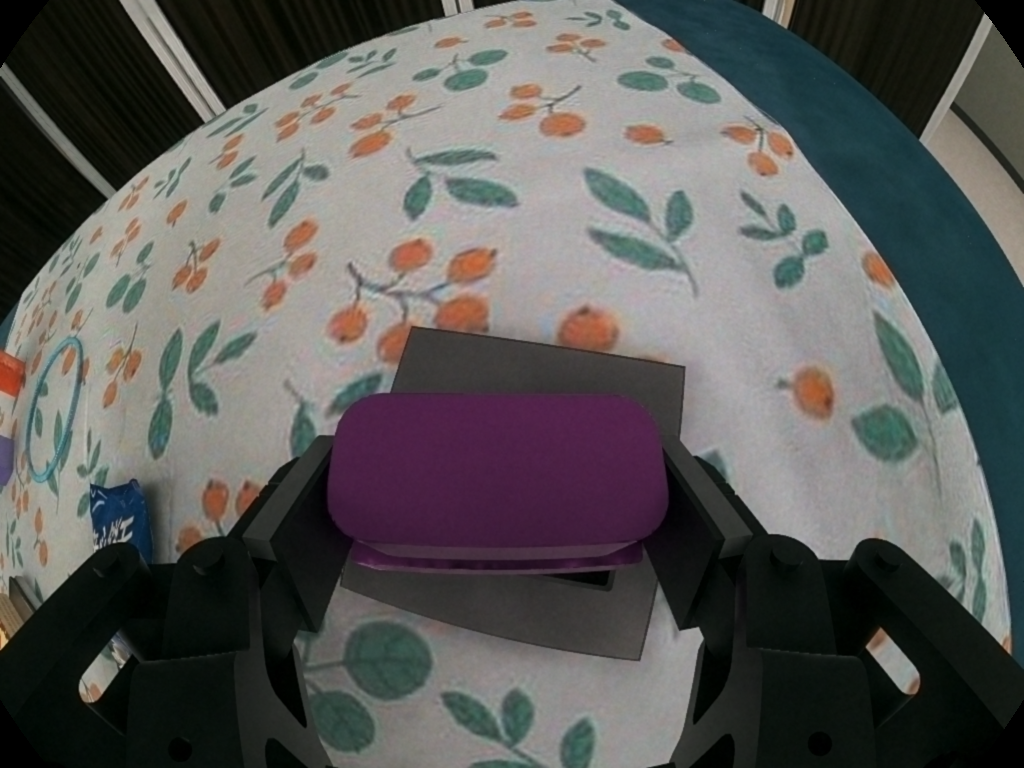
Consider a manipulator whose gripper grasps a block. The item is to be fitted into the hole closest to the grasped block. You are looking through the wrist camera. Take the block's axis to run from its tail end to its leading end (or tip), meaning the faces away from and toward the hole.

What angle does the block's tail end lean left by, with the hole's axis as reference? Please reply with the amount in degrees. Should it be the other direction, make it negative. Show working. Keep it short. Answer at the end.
Leading end at (496, 514)
30 mm back along its center line: (497, 483)
If it were straight, that would be at (472, 506)
The difference has a component of 24.1 px right
At about 5.1 px/mm, that's 24.1 / 5.1 = 4.7 mm
Its tail end leans asin(4.7 / 30) = 9° that way, so its leading end points left
=> -9

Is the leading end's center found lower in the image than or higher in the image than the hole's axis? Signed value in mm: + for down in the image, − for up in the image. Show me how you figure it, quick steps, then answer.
Leading end at (496, 514), hole at (508, 512)
Gap along the axis ≈ 10.2 mm
Pushed straight in, it lands at (502, 515)
Its miss has a component of 3.3 px down in the image
Scale that way ≈ 3.44 px/mm
Offset = 3.3 / 3.44 = 1.0 mm
=> 1.0

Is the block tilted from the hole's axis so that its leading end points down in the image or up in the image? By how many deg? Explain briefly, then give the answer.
Leading end at (496, 514)
30 mm back along its center line: (497, 483)
If it were straight, that would be at (472, 506)
The difference has a component of 23.4 px up in the image
At about 5.1 px/mm, that's 23.4 / 5.1 = 4.6 mm
Its tail end leans asin(4.6 / 30) = 9° that way, so its leading end points down in the image
=> Down, 9°

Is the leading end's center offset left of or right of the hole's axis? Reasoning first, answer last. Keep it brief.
Leading end at (496, 514), hole at (508, 512)
Gap along the axis ≈ 10.2 mm
Pushed straight in, it lands at (502, 515)
Its miss has a component of 6.8 px left
Scale that way ≈ 3.47 px/mm
Offset = 6.8 / 3.47 = 2.0 mm
=> Left

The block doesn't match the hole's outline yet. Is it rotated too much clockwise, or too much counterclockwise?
It's rotated too much counterclockwise.

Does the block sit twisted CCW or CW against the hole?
It sits twisted 13° CCW.

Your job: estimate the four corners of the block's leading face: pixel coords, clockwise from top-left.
(383, 454), (609, 455), (619, 569), (373, 569)

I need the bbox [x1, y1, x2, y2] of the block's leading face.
[373, 454, 619, 569]

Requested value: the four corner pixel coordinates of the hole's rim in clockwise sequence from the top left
(417, 433), (633, 474), (611, 592), (390, 541)

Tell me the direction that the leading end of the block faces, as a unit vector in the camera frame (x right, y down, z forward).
[-0.04, 0.49, 0.87]
